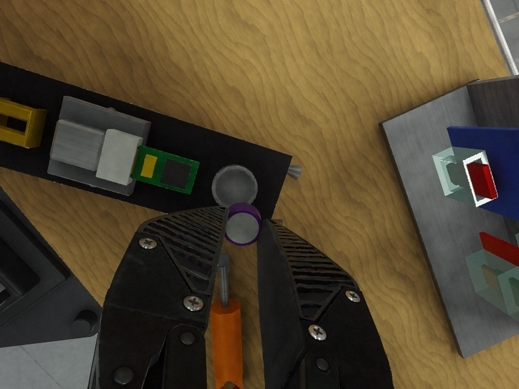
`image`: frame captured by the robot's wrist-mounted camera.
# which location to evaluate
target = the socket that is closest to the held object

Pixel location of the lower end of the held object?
(241, 220)

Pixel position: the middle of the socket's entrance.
(234, 188)

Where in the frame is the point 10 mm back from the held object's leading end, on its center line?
(242, 228)

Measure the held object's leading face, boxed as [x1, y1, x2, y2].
[222, 201, 260, 237]

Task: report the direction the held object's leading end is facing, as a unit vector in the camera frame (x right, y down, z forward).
[-0.08, -0.29, 0.95]

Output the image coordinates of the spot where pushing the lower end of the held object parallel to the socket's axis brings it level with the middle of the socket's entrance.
(240, 212)

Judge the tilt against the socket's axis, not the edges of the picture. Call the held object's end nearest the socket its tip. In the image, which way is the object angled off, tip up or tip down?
Tip up

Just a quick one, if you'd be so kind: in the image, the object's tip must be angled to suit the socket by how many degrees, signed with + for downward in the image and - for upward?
+5°

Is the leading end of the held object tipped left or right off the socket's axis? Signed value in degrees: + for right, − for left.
1

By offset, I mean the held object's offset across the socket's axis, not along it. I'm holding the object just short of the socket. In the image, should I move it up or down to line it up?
up
